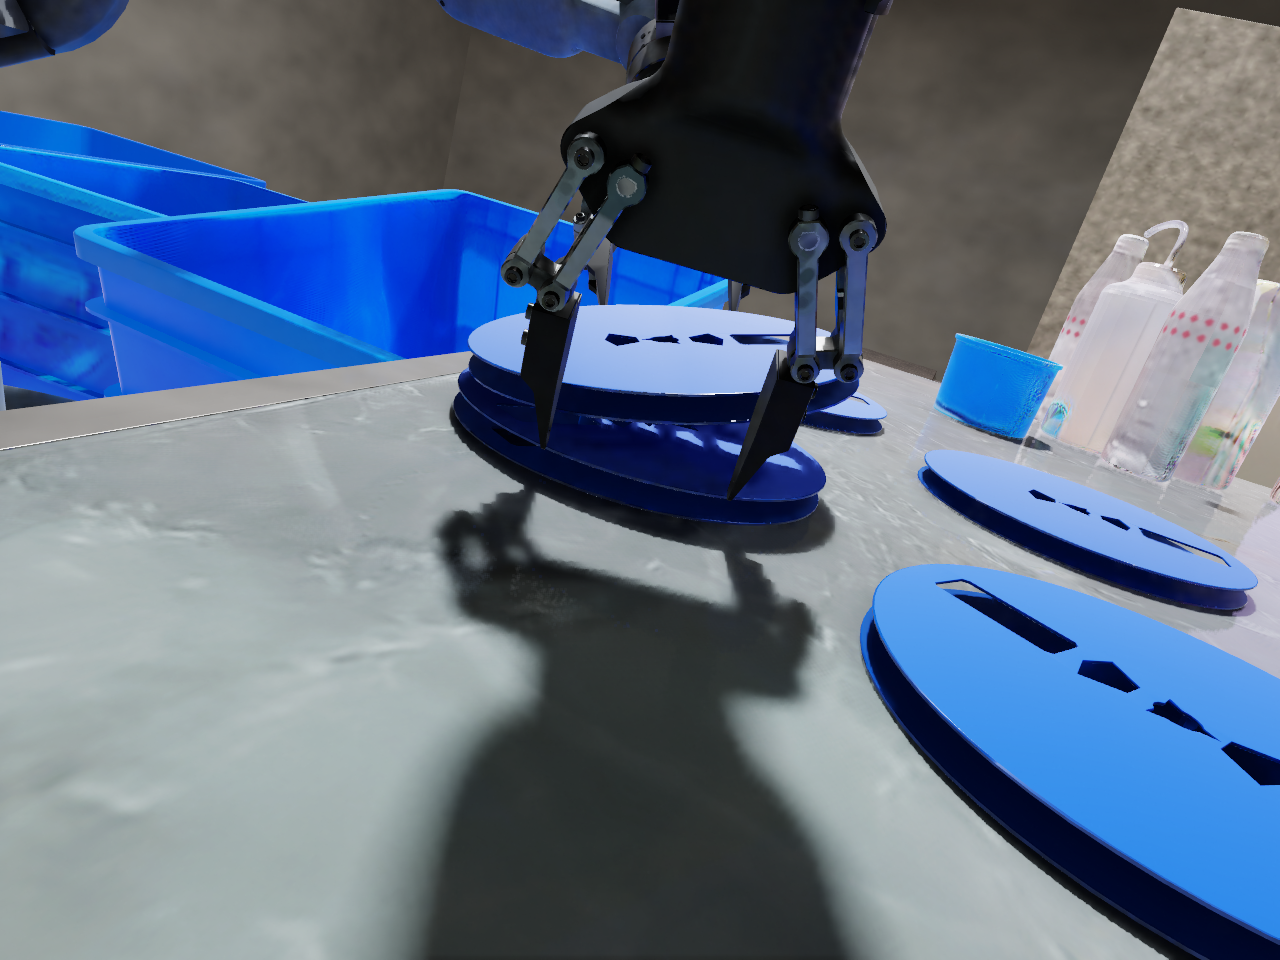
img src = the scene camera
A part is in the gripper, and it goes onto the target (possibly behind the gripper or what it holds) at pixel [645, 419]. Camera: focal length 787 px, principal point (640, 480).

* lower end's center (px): (663, 364)
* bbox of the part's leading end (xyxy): [468, 325, 859, 424]
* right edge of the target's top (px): (825, 470)
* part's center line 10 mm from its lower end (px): (664, 343)
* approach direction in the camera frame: [-0.26, 0.91, 0.32]
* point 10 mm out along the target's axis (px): (651, 399)
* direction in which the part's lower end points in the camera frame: [-0.04, 0.92, 0.38]
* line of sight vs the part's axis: 76°
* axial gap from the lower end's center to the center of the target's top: 27.7 mm
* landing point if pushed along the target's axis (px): (647, 419)
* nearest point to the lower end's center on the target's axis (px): (661, 363)
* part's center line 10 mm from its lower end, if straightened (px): (669, 343)

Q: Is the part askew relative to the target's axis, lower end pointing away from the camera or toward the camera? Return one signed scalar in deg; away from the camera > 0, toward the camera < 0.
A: 4

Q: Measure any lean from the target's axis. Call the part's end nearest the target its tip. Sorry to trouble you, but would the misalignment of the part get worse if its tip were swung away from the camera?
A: Yes
